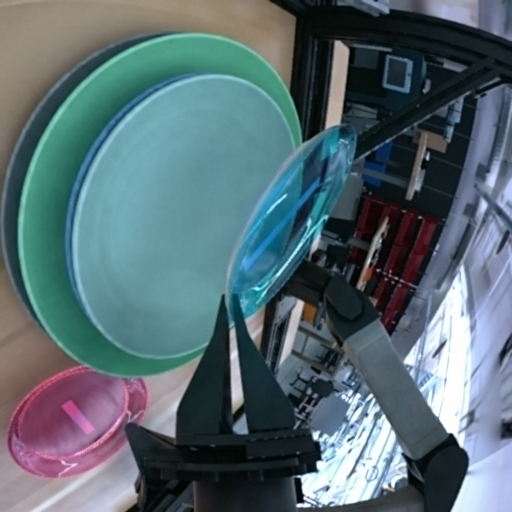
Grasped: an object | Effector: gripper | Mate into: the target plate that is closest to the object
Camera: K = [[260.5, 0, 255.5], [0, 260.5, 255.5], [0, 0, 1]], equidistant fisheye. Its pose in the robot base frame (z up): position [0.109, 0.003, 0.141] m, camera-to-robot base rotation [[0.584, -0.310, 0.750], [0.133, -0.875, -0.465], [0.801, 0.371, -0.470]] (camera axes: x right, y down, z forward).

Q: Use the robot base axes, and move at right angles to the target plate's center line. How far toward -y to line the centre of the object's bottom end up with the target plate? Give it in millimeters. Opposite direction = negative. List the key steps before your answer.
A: Move toward the bottom of the picture ≈ 23.4 mm, along [-0.42, -0.91, 0.00]
Move further from the camera ≈ -30.4 mm, along [0.91, -0.42, 0.00]
y: 23.4 × -0.91 + -30.4 × -0.42 = -8.5 mm
Answer: 8.5
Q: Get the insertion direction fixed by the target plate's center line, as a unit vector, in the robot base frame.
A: [0.00, 0.00, -1.00]
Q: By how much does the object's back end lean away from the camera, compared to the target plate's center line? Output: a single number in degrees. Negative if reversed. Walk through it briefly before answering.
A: If it were straight, the object would be seen about 65° from end-on
It's seen about 74° from end-on
Its back end leans 74 - 65 = 9° further from the camera, so its leading end points nearer to the camera
Answer: 9
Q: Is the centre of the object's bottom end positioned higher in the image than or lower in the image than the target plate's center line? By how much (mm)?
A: Higher, 23.4 mm
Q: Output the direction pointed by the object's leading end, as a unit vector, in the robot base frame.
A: [-0.07, 0.23, -0.97]
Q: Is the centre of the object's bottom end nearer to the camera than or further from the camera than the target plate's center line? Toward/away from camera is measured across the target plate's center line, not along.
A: Further
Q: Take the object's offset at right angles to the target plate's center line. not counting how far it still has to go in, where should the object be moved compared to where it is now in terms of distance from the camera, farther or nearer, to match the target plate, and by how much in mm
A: nearer, 30.4 mm
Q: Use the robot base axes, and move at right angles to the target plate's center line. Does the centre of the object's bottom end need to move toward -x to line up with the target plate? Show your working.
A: Move toward the bottom of the picture ≈ 23.4 mm, along [-0.42, -0.91, 0.00]
Move further from the camera ≈ -30.4 mm, along [0.91, -0.42, 0.00]
x: 23.4 × -0.42 + -30.4 × 0.91 = -37.5 mm
Answer: Yes
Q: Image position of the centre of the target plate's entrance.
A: (221, 230)
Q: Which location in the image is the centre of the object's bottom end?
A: (285, 219)
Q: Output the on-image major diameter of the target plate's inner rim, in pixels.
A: 288 px
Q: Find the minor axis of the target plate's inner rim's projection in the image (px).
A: 197 px
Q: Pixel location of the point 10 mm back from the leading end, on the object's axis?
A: (297, 226)
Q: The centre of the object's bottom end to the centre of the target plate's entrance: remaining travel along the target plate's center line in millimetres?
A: 26.3 mm
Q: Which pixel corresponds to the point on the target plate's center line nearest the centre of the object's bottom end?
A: (252, 244)
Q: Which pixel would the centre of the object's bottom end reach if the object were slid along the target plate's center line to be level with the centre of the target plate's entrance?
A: (256, 208)
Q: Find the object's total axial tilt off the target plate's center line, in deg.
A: 14°
